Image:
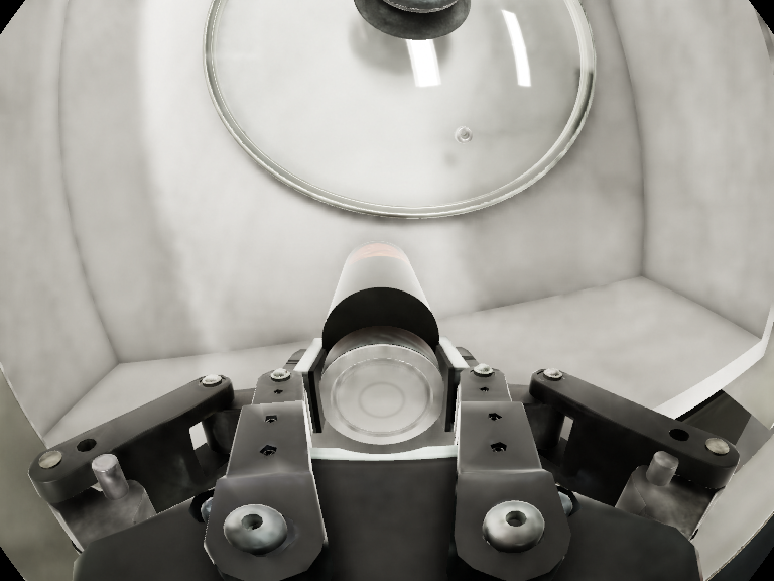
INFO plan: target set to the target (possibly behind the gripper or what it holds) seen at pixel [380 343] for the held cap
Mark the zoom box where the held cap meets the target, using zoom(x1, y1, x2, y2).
zoom(280, 280, 510, 510)
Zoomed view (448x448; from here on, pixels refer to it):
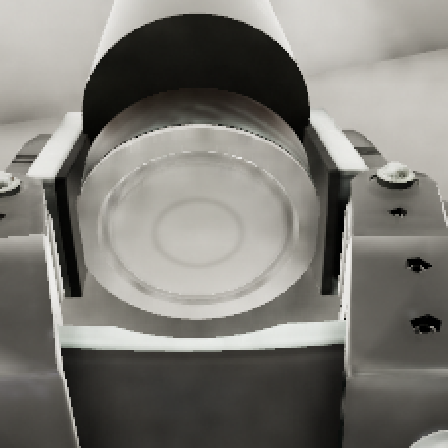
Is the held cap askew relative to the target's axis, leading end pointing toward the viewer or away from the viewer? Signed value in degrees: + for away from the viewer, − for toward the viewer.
-0.5
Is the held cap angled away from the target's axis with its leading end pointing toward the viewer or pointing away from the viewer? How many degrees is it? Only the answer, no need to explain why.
Toward, 0.5 degrees
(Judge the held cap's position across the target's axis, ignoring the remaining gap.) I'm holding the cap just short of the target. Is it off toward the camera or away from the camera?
It's off away from the camera.
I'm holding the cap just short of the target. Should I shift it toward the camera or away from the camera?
I should shift it toward the camera.
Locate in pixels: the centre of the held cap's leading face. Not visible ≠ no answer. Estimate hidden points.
(197, 189)
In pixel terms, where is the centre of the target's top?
(196, 123)
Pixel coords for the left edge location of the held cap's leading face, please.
(84, 192)
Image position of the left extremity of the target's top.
(80, 127)
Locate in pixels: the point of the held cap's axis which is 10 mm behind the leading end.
(198, 224)
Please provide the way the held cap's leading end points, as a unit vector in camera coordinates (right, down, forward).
[-0.03, -0.33, 0.94]
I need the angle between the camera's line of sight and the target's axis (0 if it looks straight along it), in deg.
28.5 degrees
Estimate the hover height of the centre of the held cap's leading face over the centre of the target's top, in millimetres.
3.5 mm
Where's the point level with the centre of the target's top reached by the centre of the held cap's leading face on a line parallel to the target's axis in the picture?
(196, 178)
